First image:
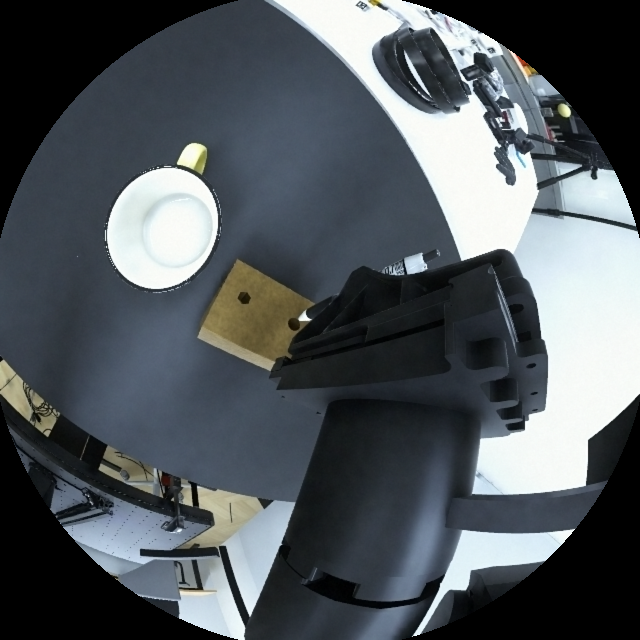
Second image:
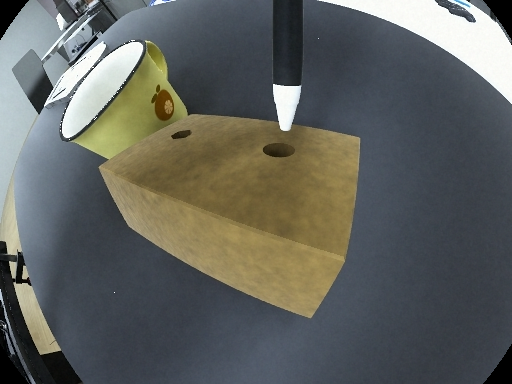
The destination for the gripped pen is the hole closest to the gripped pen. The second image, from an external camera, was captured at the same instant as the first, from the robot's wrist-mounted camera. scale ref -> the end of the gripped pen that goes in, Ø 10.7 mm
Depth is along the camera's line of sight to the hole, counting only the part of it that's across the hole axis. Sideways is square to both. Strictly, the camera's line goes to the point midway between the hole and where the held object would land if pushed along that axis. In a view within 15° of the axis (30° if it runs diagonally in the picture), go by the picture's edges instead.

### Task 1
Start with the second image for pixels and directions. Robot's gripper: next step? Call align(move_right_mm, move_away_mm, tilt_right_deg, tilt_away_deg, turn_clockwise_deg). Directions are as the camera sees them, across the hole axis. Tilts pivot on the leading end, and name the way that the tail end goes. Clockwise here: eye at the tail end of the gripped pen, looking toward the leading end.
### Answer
align(-2.3, -3.4, -1, 1, 0)
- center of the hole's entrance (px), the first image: (294, 324)
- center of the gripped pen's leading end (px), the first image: (300, 319)
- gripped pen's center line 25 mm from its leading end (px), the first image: (315, 311)
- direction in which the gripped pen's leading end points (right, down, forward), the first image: [-0.58, 0.25, 0.77]
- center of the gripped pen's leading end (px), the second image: (285, 129)
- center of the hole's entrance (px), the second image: (278, 149)
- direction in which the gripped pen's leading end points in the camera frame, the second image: [0.02, 0.78, 0.63]
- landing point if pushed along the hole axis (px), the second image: (284, 146)
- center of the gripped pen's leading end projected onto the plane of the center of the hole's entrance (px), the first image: (296, 321)
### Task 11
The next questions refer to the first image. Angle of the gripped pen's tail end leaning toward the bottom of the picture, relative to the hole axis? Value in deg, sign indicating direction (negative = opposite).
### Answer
+1
